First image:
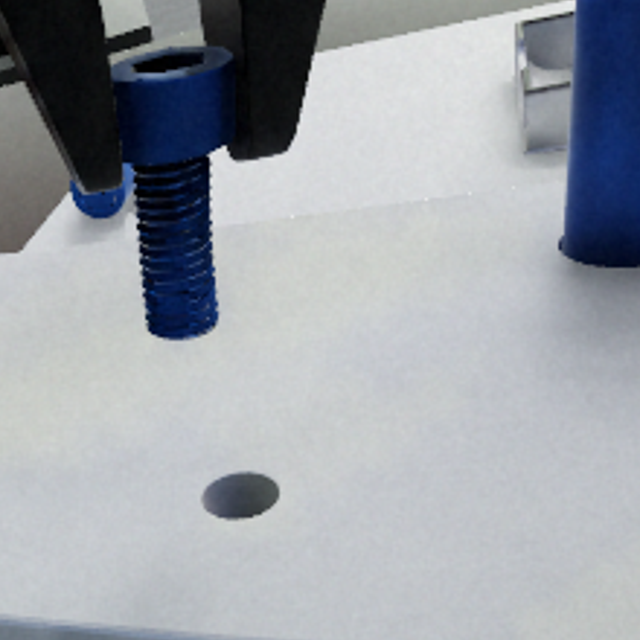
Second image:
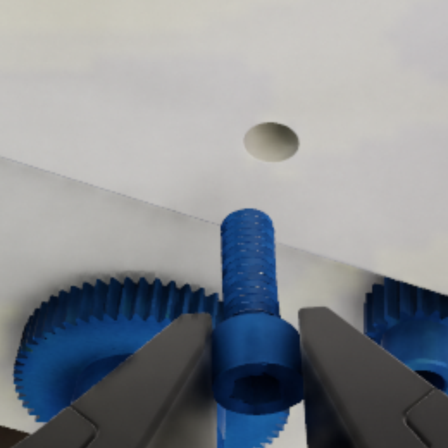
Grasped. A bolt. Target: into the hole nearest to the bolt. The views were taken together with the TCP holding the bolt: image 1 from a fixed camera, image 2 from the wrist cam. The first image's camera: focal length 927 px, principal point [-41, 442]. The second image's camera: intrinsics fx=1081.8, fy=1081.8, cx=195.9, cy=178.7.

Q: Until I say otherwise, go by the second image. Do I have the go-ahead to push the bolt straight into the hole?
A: No. Swing the bolt's tail end 6.9 degrees left, pivoting on its leading end. Move the bolt 2.5 mm right and 3.7 mm farther from the camera. Then slide it straight in.
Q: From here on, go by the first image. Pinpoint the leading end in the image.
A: [182, 326]
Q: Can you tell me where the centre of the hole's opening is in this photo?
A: [239, 494]
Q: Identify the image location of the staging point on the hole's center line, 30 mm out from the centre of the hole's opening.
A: [195, 265]
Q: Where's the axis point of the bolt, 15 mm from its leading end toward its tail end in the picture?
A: [174, 195]
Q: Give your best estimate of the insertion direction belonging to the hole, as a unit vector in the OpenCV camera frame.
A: [0.30, 0.81, 0.50]
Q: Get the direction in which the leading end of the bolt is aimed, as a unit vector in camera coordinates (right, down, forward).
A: [0.19, 0.83, 0.53]
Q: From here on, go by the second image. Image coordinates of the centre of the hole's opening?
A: [271, 143]
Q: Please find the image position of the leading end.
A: [247, 226]
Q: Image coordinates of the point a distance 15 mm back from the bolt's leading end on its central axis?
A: [252, 309]
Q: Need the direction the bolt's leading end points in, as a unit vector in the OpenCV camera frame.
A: [-0.02, -0.72, 0.69]
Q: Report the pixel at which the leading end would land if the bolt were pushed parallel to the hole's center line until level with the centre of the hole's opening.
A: [256, 125]
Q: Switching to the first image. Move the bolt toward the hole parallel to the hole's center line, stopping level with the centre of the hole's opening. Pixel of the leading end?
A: [214, 480]
